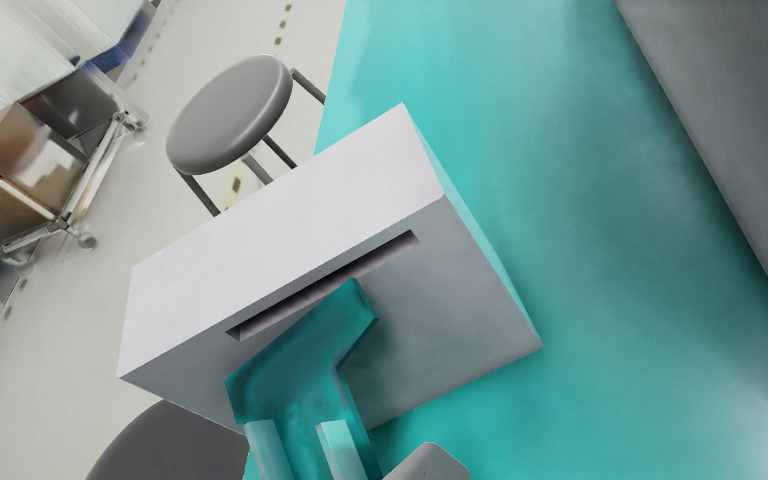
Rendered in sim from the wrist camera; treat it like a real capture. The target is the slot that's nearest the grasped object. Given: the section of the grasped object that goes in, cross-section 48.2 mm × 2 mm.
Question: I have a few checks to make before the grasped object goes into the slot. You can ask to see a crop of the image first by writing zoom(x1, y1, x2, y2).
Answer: zoom(70, 60, 490, 480)
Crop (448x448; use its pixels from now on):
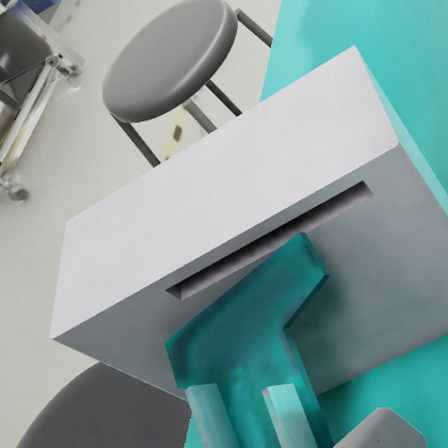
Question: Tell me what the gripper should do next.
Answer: Tilt the grasped object's tail end 12.7° left and 12.2° closer to the camera, pivoting on its leading end. Turn it 15.1° clockwise, as seen from its tail end. Shift the grasped object 9.6 mm right and 9.1 mm closer to the camera. Then slide it straight in.
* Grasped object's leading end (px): (229, 288)
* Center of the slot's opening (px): (266, 244)
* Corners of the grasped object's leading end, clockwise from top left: (164, 342), (297, 226), (303, 228), (170, 341)
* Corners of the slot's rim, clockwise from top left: (164, 290), (362, 180), (374, 195), (181, 300)
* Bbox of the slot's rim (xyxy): [164, 180, 374, 300]
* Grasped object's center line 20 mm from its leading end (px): (260, 370)
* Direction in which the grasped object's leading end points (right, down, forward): [-0.42, -0.77, 0.48]
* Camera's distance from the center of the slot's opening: 12.9 cm
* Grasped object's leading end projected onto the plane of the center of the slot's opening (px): (227, 276)
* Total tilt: 17.5°
